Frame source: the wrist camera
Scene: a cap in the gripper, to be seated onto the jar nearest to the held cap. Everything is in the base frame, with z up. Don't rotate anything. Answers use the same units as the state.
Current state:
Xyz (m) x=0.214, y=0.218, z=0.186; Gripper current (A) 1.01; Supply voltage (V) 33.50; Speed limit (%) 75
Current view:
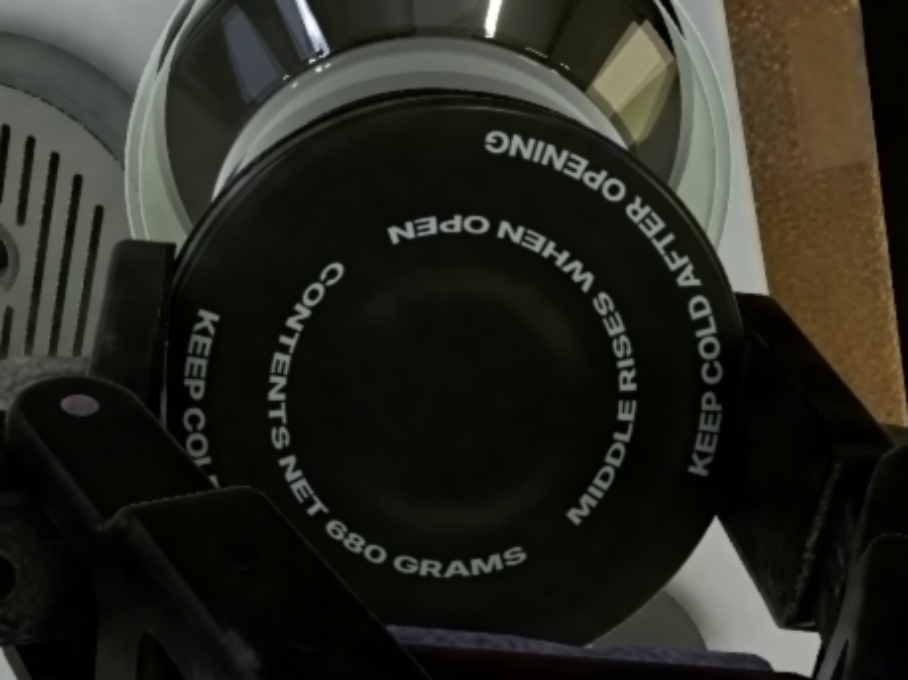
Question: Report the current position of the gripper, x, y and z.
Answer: x=0.214, y=0.218, z=0.186
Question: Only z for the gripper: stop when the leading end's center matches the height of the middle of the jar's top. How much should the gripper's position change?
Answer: x=0.000, y=0.000, z=-0.021
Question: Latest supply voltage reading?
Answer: 33.50 V
